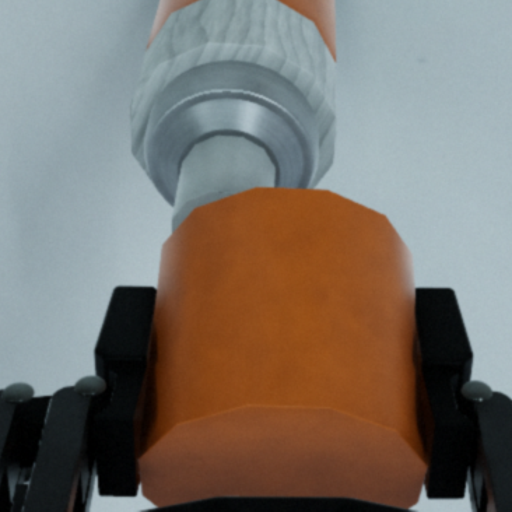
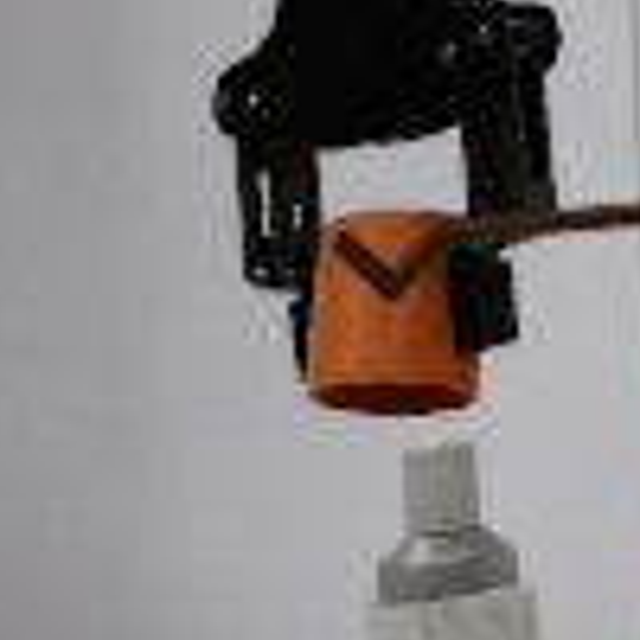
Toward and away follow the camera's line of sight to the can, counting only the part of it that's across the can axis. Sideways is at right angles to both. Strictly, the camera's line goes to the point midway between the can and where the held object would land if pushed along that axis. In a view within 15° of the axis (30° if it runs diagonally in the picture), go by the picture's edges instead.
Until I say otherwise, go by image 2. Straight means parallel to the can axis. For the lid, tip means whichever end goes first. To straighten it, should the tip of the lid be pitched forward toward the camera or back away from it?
The tip should be pitched back away from the camera.
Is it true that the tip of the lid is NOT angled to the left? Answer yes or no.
no
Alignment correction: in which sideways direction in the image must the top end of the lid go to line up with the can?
Left
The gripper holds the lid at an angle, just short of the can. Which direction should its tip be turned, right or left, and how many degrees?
Right, 8.0 degrees
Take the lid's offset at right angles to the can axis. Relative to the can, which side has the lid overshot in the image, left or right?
Left
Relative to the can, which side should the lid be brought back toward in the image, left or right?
Right
